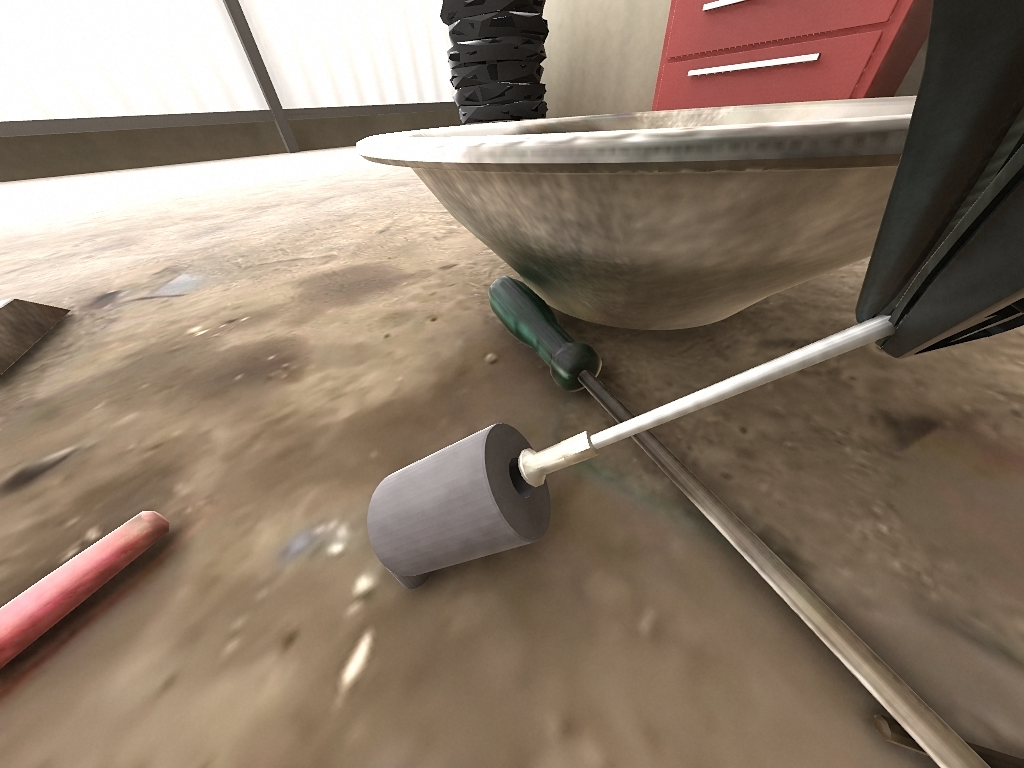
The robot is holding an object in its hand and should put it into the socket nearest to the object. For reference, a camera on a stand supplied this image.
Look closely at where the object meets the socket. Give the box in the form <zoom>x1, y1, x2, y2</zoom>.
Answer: <zoom>440, 350, 630, 540</zoom>
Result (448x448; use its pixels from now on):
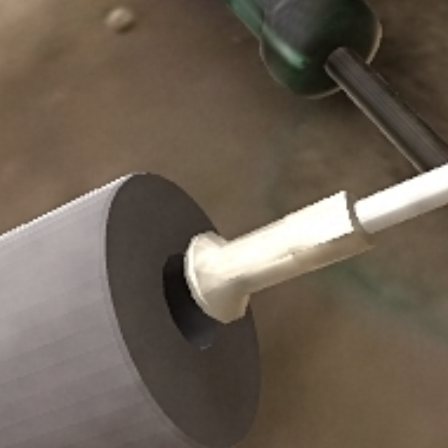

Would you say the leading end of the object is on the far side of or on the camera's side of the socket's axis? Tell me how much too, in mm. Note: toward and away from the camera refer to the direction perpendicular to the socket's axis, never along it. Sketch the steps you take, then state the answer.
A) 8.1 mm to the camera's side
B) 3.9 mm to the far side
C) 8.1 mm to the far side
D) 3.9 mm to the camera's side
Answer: Leading end at [203, 282], socket at [190, 299]
Gap along the axis ≈ 4.1 mm
Pushed straight in, it lands at [170, 295]
Its miss has a component of 17.6 px towards the camera
Scale that way ≈ 4.48 px/mm
Offset = 17.6 / 4.48 = 3.9 mm
Answer: D

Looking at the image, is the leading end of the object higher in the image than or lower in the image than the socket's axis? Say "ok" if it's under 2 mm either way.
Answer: ok

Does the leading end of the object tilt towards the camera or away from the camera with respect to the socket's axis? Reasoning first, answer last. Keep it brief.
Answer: If it were straight, the object would be seen about 64° from end-on
It's seen about 57° from end-on
Its back end leans 64 - 57 = 7° towards the camera, so its leading end points away from the camera
Answer: Away

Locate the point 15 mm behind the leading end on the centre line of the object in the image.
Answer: [329, 231]

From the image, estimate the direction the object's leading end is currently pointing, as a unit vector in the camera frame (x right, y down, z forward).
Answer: [-0.76, 0.45, 0.47]

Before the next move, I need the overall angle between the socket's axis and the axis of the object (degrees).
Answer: 6
